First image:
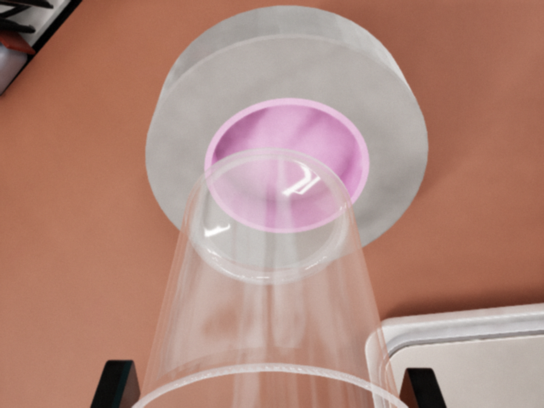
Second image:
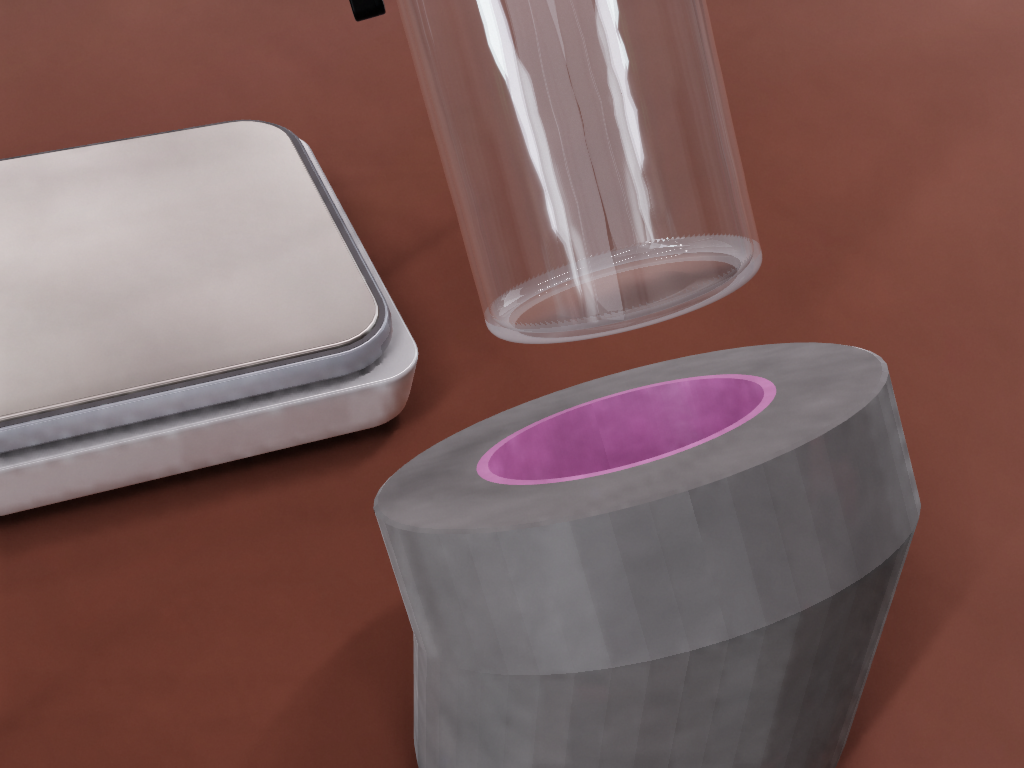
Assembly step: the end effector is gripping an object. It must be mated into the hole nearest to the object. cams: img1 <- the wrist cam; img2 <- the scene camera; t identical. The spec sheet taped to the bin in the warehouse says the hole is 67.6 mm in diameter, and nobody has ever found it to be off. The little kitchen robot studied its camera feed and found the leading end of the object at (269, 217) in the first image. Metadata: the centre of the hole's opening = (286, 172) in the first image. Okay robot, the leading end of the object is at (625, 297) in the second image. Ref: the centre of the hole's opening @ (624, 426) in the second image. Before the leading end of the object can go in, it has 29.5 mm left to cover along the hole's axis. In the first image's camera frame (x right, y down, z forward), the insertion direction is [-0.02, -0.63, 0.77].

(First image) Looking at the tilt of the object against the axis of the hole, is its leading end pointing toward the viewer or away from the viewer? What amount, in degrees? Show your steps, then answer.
Leading end at (269, 217)
50 mm back along its center line: (269, 311)
If it were straight, that would be at (272, 319)
The difference has a component of 7.8 px toward the viewer
At about 1.97 px/mm, that's 7.8 / 1.97 = 4.0 mm
Its rear end leans asin(4.0 / 50) = 5° that way, so its leading end points away from the viewer
=> 5° away
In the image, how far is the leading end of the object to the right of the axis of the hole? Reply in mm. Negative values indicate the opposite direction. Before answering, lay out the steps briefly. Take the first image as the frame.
Leading end at (269, 217), hole at (286, 172)
Gap along the axis ≈ 29.5 mm
Pushed straight in, it lands at (268, 174)
Its miss has a component of 18.9 px to the left
Scale that way ≈ 2.24 px/mm
Offset = 18.9 / 2.24 = 8.4 mm
=> -8.4
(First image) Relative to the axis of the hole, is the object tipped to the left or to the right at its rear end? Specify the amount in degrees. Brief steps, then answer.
Leading end at (269, 217)
50 mm back along its center line: (269, 311)
If it were straight, that would be at (272, 319)
The difference has a component of 2.2 px to the left
At about 3.13 px/mm, that's 2.2 / 3.13 = 0.7 mm
Its rear end leans asin(0.7 / 50) = 1° that way, so its leading end points to the right
=> 1° left
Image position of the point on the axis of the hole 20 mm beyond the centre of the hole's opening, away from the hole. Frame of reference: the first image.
(289, 200)
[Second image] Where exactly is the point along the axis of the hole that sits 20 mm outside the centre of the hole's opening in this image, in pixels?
(601, 346)
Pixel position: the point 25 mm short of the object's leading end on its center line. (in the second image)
(599, 195)
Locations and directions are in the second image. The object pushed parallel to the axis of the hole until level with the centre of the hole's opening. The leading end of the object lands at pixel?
(657, 415)
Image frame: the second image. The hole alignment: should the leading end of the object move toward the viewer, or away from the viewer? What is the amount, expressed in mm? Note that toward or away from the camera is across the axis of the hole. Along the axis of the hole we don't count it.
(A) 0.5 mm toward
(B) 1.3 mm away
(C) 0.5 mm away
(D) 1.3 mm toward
D
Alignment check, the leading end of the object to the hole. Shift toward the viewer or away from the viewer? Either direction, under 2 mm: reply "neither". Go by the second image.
neither
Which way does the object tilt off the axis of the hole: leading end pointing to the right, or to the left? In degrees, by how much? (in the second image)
1° left
